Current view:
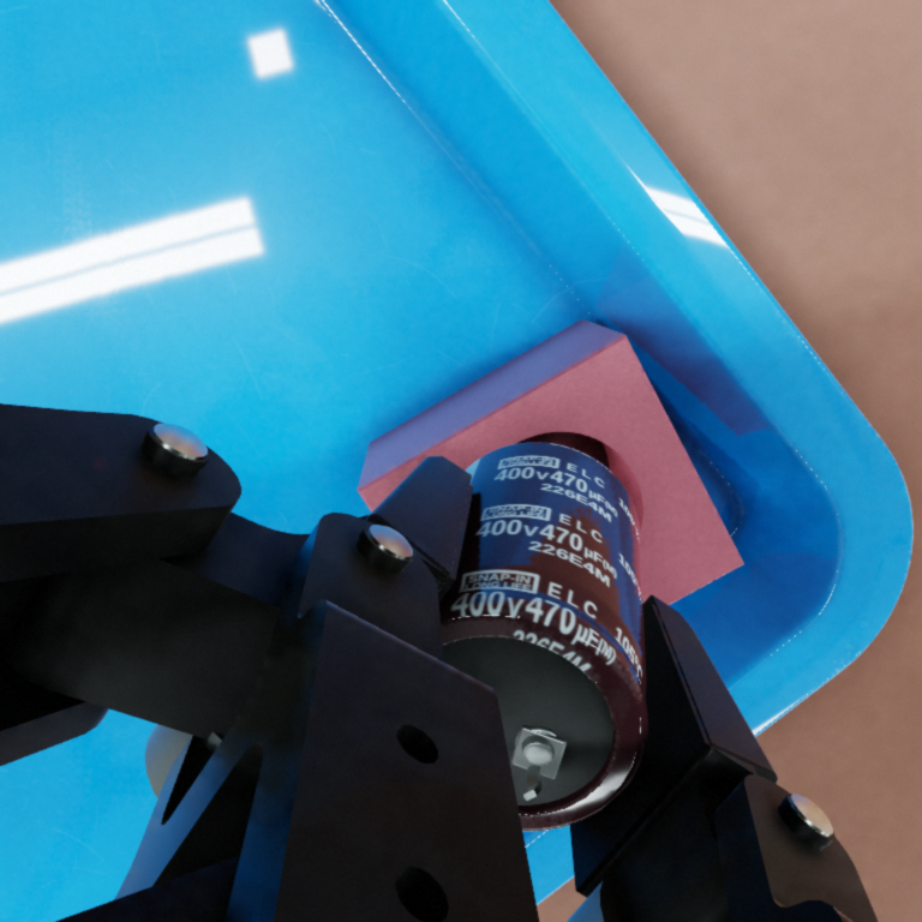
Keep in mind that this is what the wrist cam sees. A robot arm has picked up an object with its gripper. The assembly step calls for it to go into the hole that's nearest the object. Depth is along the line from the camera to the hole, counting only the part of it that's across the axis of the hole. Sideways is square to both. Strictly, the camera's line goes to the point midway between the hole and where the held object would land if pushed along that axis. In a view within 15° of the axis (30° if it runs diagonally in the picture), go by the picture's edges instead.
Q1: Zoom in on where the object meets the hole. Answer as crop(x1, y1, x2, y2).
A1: crop(250, 270, 800, 820)
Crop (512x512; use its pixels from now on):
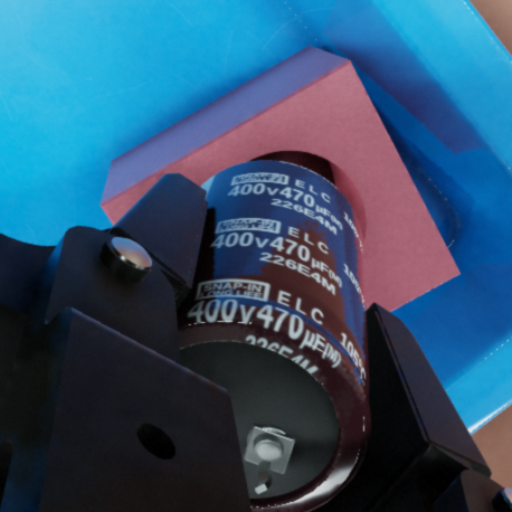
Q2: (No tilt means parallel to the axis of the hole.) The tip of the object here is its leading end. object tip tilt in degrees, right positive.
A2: 16
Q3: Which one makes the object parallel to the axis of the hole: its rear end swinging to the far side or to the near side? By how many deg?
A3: 3 degrees to the near side
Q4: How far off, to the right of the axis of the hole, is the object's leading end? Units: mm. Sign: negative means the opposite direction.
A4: -3.8
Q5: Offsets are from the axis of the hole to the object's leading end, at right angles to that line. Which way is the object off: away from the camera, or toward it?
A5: toward
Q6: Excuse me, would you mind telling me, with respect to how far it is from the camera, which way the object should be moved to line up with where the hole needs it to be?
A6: Farther from the camera
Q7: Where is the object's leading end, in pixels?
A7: (270, 241)
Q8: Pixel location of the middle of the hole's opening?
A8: (286, 229)
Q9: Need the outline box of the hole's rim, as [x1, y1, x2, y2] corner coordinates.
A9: [205, 150, 366, 304]
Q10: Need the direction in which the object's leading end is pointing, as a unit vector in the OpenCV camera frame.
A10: [0.18, -0.40, 0.90]
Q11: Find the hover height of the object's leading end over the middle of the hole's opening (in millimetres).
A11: 19.5
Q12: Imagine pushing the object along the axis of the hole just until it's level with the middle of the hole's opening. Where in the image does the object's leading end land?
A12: (255, 209)
